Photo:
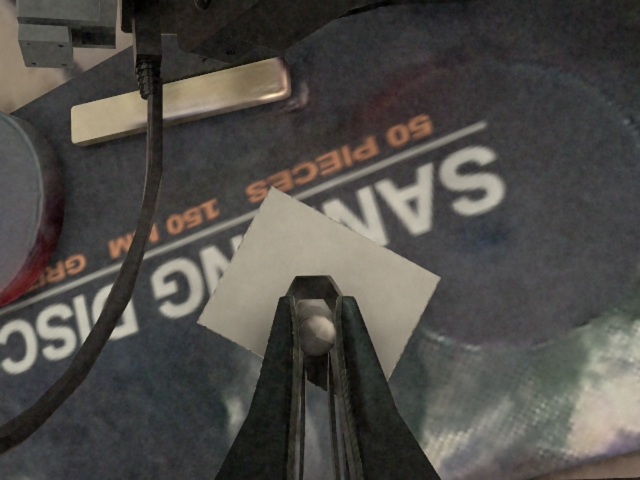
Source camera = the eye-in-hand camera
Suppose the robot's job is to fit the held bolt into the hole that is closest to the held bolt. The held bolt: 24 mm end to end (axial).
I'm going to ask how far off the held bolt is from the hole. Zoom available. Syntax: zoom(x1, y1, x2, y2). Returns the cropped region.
zoom(250, 260, 390, 400)
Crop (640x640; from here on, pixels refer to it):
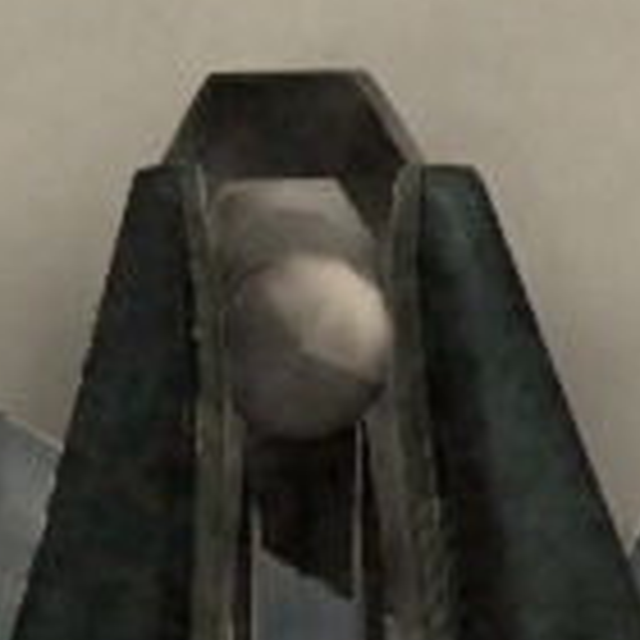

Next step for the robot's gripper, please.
Tilt the held bolt's back end 5° toward the top of the picture, pivoting on its leading end. Move the held bolt 4 mm toward the top of the picture. Then guide it straight in.

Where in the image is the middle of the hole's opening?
(295, 206)

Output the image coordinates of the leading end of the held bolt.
(281, 271)

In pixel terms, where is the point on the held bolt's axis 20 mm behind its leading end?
(303, 337)

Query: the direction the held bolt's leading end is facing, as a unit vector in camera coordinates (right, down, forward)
[-0.07, -0.03, 1.00]

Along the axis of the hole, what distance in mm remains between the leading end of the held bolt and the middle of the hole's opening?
Unclear when looking along the axis: about 0 to 5 mm. A side view would help.

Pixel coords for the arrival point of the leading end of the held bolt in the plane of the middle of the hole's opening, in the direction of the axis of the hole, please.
(280, 270)
